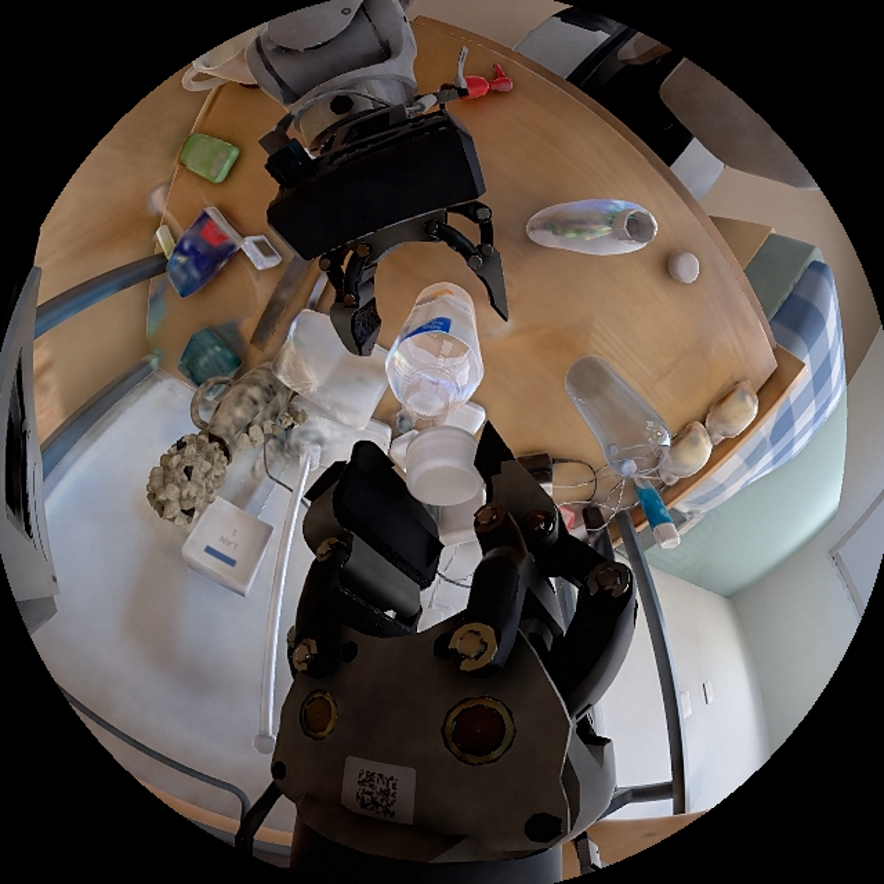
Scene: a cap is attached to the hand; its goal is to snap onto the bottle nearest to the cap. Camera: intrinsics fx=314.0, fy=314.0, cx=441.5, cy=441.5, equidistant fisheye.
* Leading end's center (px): (443, 452)
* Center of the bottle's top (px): (424, 410)
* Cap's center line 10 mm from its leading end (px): (444, 471)
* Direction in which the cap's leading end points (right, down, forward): [-0.05, -0.71, 0.70]
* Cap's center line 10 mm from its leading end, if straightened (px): (441, 468)
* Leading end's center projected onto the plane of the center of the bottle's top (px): (446, 409)
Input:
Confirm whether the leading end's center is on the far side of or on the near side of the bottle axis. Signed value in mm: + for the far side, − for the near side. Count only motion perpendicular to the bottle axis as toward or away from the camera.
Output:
-2.2
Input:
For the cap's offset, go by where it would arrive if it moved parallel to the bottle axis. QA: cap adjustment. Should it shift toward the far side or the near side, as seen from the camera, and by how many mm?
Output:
Far side, 2.2 mm
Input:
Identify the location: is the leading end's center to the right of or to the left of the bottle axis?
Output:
Right
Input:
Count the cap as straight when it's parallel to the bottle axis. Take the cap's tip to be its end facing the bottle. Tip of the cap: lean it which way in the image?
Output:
Right
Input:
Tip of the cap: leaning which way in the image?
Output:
Left
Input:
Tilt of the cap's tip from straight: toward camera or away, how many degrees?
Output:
Toward, 7.4°
